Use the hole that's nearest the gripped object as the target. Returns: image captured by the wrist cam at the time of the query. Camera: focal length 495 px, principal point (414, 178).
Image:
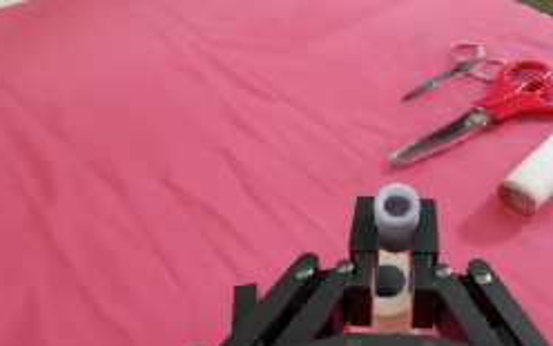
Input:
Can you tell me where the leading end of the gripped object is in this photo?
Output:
(395, 235)
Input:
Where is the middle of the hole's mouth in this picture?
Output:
(386, 280)
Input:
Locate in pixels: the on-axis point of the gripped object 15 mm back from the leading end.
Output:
(396, 217)
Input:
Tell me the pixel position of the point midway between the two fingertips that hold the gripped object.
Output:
(396, 218)
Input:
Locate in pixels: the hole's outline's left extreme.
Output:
(366, 280)
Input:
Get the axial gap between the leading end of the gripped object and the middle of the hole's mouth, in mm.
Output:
24.4
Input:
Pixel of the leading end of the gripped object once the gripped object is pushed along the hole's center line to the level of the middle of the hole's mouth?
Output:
(393, 280)
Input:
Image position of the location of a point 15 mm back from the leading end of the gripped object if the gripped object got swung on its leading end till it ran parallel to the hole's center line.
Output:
(396, 202)
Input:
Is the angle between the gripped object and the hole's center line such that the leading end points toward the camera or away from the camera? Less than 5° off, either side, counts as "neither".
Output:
Away
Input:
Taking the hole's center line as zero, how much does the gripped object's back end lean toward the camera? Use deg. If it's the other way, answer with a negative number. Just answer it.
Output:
19
